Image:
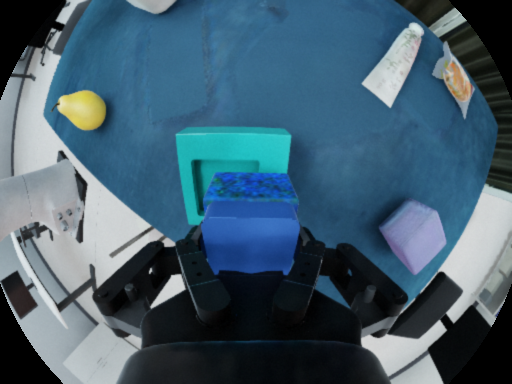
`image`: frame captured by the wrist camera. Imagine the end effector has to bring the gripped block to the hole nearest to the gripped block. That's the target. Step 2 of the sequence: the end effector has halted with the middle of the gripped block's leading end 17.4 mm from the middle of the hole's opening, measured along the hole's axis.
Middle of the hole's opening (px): (225, 190)
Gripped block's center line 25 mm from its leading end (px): (250, 221)
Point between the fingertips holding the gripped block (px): (250, 232)
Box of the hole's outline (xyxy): [190, 159, 260, 217]
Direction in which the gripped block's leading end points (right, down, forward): [-0.02, -0.48, 0.88]
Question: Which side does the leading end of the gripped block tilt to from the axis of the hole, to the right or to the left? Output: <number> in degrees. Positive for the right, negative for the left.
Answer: 1
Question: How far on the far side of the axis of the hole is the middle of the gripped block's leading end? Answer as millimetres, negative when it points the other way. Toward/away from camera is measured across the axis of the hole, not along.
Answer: 2.4
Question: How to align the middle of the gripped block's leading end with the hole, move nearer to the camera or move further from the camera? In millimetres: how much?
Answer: 2.4 mm nearer
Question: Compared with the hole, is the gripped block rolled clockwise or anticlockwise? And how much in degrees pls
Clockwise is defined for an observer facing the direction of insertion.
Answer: 1° anticlockwise
